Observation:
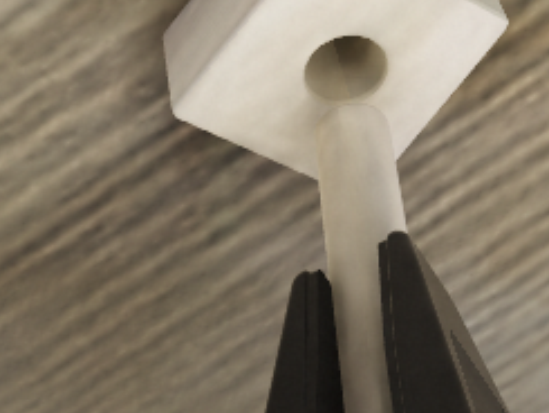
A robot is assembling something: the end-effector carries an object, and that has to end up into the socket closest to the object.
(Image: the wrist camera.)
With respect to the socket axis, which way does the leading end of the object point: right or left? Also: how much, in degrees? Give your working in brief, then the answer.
Leading end at (351, 128)
20 mm back along its center line: (372, 270)
If it were straight, that would be at (388, 254)
The difference has a component of 19.1 px left
At about 9.65 px/mm, that's 19.1 / 9.65 = 2.0 mm
Its back end leans asin(2.0 / 20) = 6° that way, so its leading end points right
Answer: right, 6°
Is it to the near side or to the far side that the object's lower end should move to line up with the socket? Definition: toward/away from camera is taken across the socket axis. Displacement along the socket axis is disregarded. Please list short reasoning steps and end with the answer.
Leading end at (351, 128), socket at (346, 72)
Gap along the axis ≈ 3.5 mm
Pushed straight in, it lands at (345, 108)
Its miss has a component of 33.9 px to the far side
Scale that way ≈ 6.64 px/mm
Offset = 33.9 / 6.64 = 5.1 mm
Answer: near side
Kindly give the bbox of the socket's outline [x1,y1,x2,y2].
[304, 38, 387, 106]
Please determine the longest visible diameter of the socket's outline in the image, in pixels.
84 px
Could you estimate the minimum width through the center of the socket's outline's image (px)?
65 px
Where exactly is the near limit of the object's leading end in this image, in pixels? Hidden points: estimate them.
(343, 101)
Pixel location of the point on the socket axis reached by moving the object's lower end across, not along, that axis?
(352, 91)
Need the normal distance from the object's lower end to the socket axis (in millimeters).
5.3 mm
